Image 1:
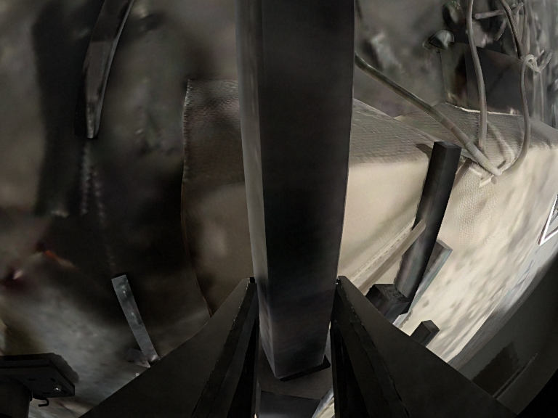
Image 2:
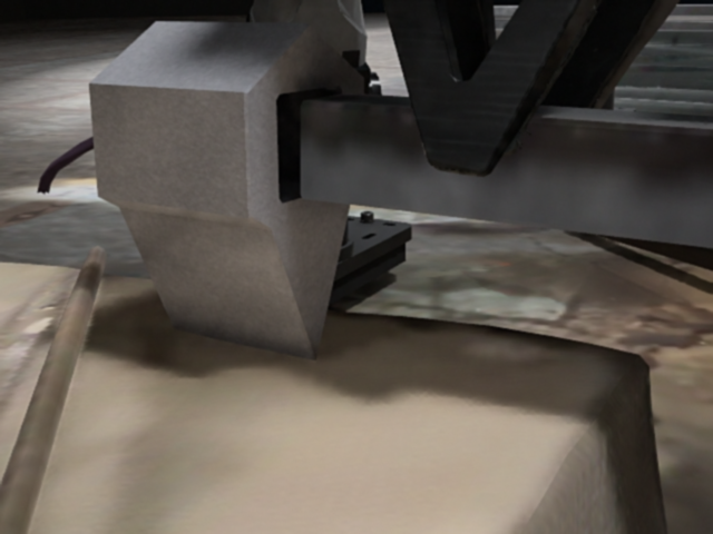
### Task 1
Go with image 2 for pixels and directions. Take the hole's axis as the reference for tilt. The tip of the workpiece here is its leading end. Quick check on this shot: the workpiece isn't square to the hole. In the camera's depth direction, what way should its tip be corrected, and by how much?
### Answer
Away from the camera, 6°

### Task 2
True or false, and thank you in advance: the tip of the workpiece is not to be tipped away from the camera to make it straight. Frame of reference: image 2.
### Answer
False

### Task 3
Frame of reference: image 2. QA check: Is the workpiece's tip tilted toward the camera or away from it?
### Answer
The tip is tilted 6° toward the camera.

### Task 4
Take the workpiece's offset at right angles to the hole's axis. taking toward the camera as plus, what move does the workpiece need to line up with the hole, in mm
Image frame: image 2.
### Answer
+2.7 mm

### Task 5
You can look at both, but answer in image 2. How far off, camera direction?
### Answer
2.7 mm too far from the camera.

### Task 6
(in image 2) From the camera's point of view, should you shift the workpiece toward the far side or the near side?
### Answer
The near side

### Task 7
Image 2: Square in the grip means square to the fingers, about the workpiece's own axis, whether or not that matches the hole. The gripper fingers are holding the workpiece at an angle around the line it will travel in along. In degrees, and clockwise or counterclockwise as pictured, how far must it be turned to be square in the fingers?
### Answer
21 degrees, clockwise

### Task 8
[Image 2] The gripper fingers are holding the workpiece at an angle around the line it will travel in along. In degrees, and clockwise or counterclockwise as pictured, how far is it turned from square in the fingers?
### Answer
21 degrees, counterclockwise

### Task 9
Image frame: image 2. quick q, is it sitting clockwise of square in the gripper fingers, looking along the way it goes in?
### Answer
no
